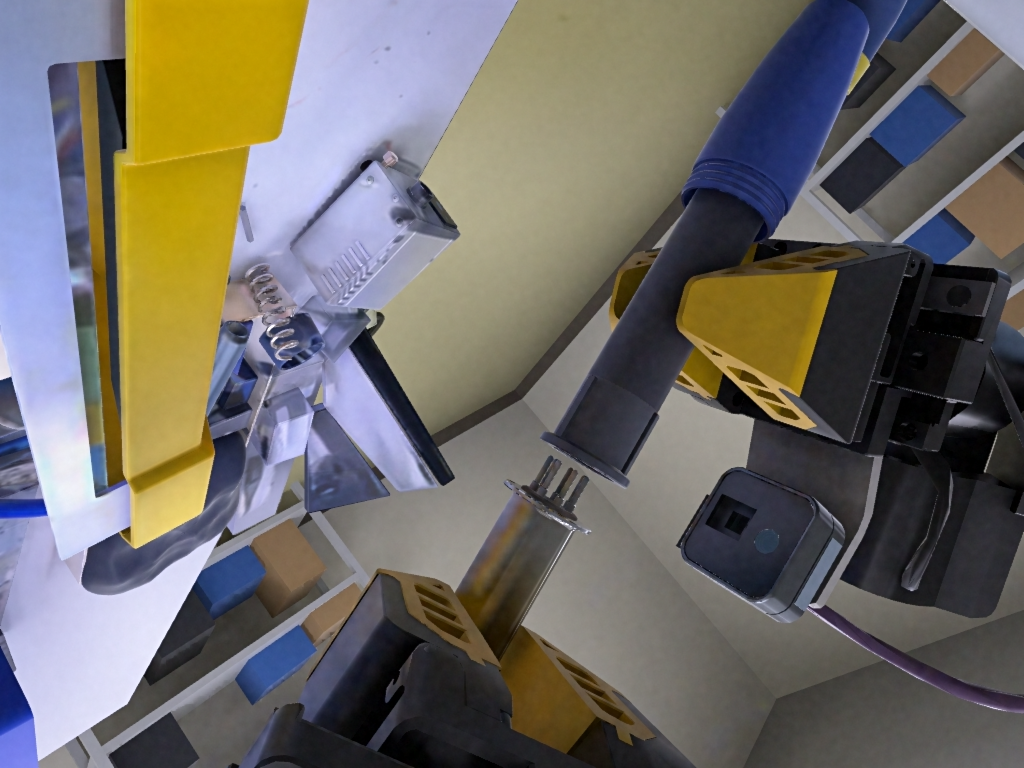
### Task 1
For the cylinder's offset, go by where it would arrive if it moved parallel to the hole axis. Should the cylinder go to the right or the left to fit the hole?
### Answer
It should go to the right.

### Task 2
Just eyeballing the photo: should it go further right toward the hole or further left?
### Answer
It should go further right.
